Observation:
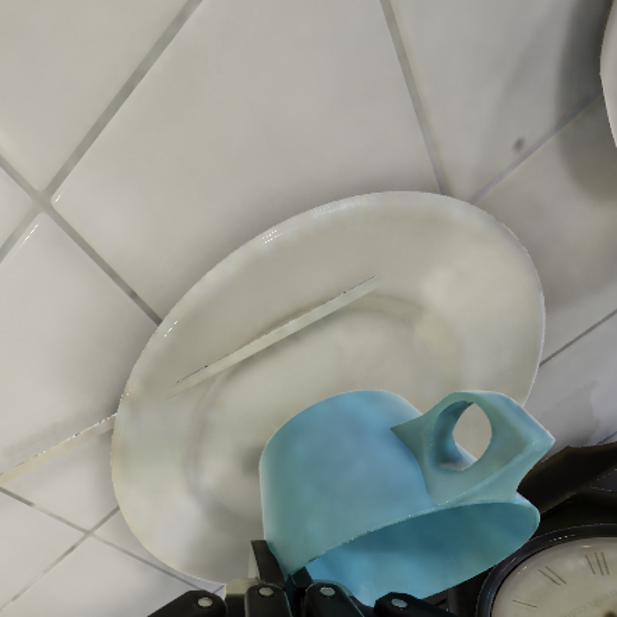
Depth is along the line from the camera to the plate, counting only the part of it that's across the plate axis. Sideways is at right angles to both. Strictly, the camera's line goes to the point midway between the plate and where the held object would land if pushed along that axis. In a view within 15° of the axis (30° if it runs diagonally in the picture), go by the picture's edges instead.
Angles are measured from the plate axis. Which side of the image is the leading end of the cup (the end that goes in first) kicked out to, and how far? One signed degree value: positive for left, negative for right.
-9°

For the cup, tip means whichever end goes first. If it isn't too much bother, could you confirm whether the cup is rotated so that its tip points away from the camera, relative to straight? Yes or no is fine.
No

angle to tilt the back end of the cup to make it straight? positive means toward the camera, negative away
+9°

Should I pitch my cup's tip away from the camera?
Yes.

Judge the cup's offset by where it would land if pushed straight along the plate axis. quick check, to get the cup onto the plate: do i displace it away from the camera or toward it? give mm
away from the camera, 13.4 mm

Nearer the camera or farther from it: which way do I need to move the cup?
Farther from it.
